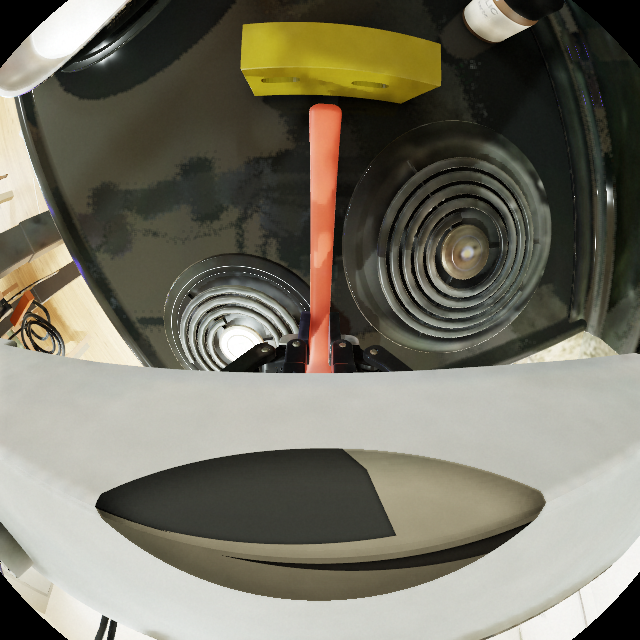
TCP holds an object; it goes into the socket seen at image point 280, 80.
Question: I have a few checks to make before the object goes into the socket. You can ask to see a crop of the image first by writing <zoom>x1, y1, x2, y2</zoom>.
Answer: <zoom>240, 0, 470, 230</zoom>
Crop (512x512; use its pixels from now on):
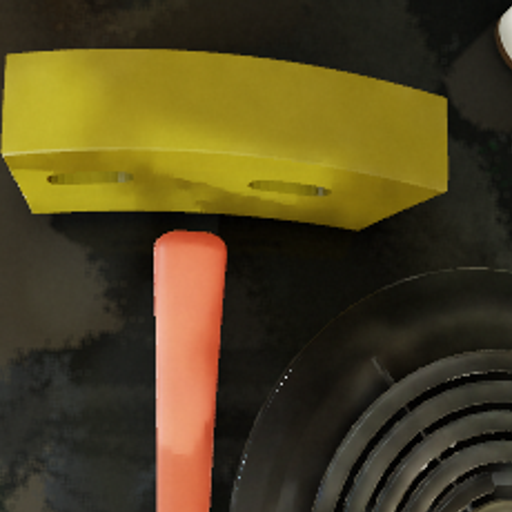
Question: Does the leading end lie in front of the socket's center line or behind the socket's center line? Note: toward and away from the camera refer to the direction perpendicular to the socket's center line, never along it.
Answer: Behind
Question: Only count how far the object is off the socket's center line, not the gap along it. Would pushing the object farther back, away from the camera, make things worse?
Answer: Yes
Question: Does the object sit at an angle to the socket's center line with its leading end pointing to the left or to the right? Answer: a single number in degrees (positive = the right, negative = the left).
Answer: 0.7
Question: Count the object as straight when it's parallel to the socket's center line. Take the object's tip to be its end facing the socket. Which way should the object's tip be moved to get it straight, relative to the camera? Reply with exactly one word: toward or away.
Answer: toward
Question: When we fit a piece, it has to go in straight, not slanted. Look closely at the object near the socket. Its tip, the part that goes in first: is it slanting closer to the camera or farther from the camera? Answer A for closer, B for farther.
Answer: B
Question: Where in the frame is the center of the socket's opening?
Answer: (90, 178)
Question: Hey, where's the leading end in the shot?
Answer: (190, 233)
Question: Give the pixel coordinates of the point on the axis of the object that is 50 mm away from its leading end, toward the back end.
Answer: (186, 399)
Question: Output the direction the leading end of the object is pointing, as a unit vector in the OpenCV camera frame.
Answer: [0.03, -0.88, -0.47]
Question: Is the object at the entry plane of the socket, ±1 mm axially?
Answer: No
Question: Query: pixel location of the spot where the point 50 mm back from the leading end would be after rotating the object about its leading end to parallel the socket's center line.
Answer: (187, 399)
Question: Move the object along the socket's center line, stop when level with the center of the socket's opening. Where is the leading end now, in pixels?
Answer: (191, 182)
